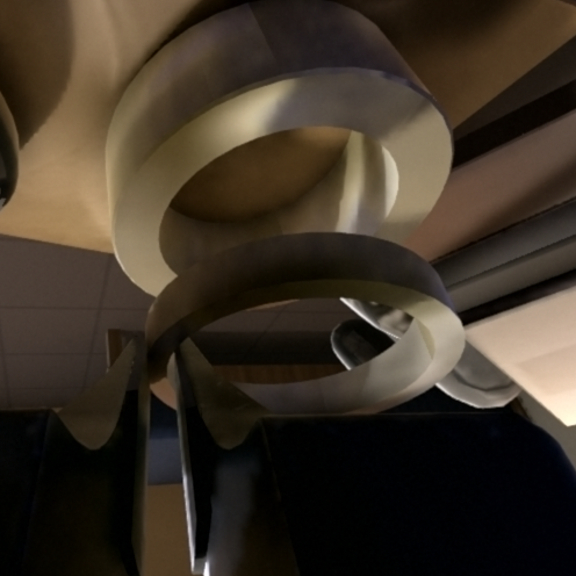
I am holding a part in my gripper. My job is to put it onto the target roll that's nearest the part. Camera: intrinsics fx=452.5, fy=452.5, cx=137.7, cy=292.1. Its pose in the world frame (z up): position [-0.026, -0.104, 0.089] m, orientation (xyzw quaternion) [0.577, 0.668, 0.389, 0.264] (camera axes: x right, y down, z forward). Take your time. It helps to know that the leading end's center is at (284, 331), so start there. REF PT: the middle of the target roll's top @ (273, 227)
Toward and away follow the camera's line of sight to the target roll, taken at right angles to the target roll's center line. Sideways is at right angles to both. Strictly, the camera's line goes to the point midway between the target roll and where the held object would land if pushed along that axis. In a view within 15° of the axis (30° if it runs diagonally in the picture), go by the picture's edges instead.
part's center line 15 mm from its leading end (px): (292, 373)
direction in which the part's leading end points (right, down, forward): [0.04, -0.79, 0.61]
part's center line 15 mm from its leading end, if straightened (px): (298, 374)
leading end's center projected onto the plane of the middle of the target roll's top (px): (260, 254)
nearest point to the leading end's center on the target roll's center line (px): (301, 306)

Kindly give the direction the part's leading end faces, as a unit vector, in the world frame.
[0.03, 0.14, -0.99]

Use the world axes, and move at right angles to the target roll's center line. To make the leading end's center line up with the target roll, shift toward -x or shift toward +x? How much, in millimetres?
-x, 14.7 mm

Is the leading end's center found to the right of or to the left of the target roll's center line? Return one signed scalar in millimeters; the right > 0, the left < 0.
-7.2

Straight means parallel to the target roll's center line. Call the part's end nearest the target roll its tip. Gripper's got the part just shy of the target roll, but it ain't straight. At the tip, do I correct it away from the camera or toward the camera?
Toward

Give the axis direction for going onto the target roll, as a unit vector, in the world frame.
[0.00, 0.00, -1.00]

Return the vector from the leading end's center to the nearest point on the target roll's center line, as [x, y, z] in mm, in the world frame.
[-14.7, -1.6, 0.0]

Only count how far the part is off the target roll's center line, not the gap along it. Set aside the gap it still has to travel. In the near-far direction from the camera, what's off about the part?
It's too far from the camera.

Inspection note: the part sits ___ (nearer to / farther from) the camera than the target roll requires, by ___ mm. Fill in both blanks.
Farther from, 12.9 mm

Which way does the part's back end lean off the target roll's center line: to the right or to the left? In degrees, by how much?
left, 6 degrees

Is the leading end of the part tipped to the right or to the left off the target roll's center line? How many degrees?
right, 6 degrees
